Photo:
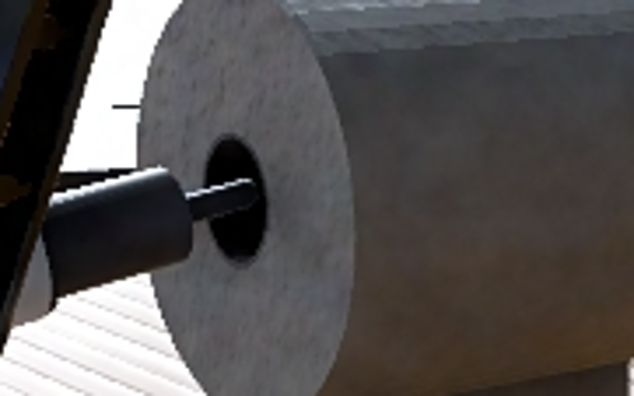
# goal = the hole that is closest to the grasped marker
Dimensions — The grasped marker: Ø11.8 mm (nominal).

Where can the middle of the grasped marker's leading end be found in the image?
(256,190)
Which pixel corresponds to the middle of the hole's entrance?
(234,200)
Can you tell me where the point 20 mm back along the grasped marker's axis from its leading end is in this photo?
(68,244)
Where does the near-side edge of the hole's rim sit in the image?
(265,196)
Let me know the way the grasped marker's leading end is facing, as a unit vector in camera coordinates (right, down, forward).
[0.84, -0.19, 0.50]
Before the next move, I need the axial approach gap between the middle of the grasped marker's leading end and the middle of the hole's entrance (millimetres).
0.6 mm
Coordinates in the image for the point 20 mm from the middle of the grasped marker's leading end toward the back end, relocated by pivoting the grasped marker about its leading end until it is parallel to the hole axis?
(68,212)
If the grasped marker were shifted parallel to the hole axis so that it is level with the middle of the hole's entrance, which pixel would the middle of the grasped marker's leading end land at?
(261,189)
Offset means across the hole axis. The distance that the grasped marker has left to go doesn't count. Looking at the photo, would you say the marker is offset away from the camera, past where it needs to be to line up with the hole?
No
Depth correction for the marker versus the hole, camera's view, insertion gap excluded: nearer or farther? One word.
farther
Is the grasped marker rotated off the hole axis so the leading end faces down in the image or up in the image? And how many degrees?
up, 8.3°
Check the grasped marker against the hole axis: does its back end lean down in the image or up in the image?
down
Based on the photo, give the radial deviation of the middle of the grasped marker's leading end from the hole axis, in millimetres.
5.7 mm
